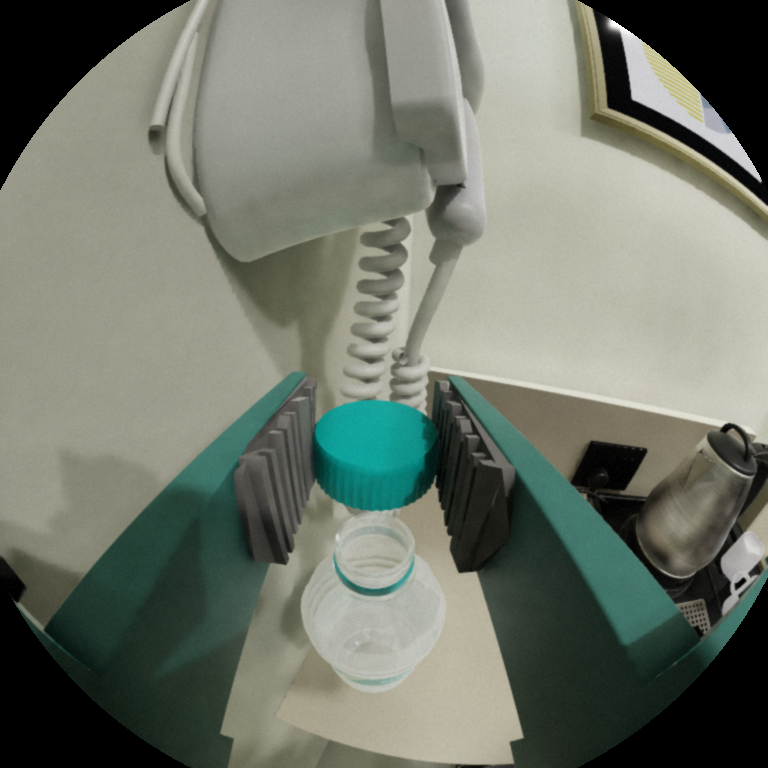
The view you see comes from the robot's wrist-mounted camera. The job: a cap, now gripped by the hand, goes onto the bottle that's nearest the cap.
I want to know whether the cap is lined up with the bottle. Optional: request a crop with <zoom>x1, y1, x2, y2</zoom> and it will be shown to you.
<zoom>280, 380, 550, 650</zoom>
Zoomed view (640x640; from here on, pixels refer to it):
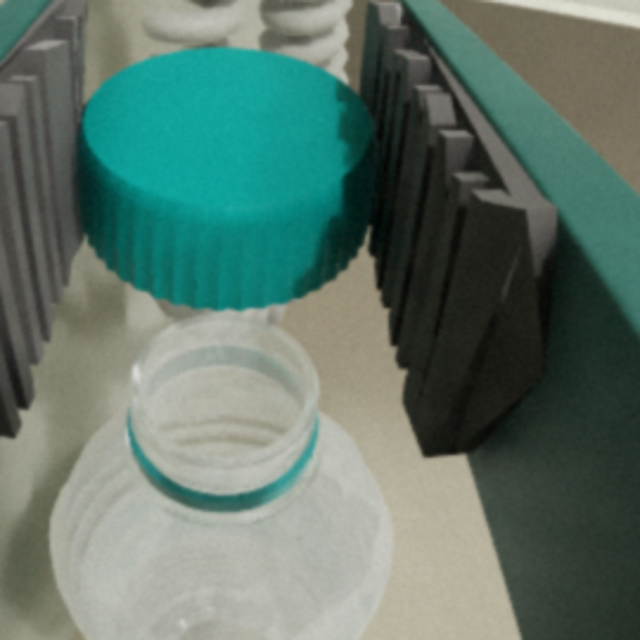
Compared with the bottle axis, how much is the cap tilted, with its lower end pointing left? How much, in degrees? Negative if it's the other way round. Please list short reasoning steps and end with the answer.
Lower end at [225, 204]
10 mm back along its center line: [227, 130]
If it were straight, that would be at [226, 132]
The difference has a component of 0.9 px right
At about 9.74 px/mm, that's 0.9 / 9.74 = 0.1 mm
Its back end leans asin(0.1 / 10) = 1° that way, so its lower end points left
So: 1
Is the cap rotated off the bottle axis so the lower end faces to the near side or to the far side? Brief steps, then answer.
Lower end at [225, 204]
10 mm back along its center line: [227, 130]
If it were straight, that would be at [226, 132]
The difference has a component of 2.9 px to the far side
At about 5.84 px/mm, that's 2.9 / 5.84 = 0.5 mm
Its back end leans asin(0.5 / 10) = 3° that way, so its lower end points to the near side
So: Near side
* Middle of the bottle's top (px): [223, 382]
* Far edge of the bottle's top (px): [224, 309]
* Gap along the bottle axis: 35.9 mm
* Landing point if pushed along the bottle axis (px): [222, 378]
